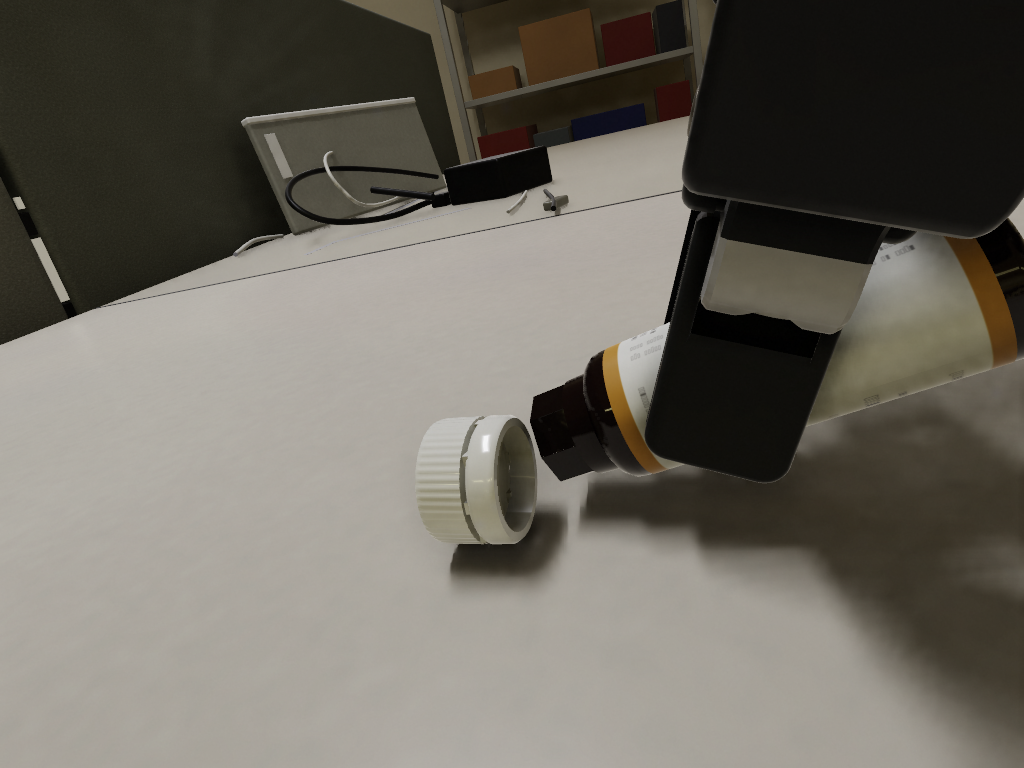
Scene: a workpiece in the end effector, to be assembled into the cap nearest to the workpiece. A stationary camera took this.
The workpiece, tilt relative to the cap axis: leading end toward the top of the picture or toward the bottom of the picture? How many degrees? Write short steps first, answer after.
Leading end at (553, 437)
50 mm back along its center line: (826, 340)
If it were straight, that would be at (845, 423)
The difference has a component of 81.7 px toward the top of the picture
At about 6.17 px/mm, that's 81.7 / 6.17 = 13.2 mm
Its back end leans asin(13.2 / 50) = 15° that way, so its leading end points toward the bottom of the picture
So: 15 degrees down
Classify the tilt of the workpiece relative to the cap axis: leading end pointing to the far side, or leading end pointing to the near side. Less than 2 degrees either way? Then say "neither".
Far side
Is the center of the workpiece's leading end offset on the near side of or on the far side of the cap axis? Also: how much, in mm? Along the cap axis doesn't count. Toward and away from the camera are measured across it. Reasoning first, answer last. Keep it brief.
Leading end at (553, 437), cap at (517, 478)
Gap along the axis ≈ 3.6 mm
Pushed straight in, it lands at (536, 438)
Its miss has a component of 20.5 px to the far side
Scale that way ≈ 1.86 px/mm
Offset = 20.5 / 1.86 = 11.0 mm
So: 11.0 mm to the far side
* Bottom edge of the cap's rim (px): (519, 532)
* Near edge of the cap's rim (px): (496, 480)
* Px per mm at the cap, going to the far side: 2.0
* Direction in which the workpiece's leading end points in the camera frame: [-0.84, 0.35, 0.42]
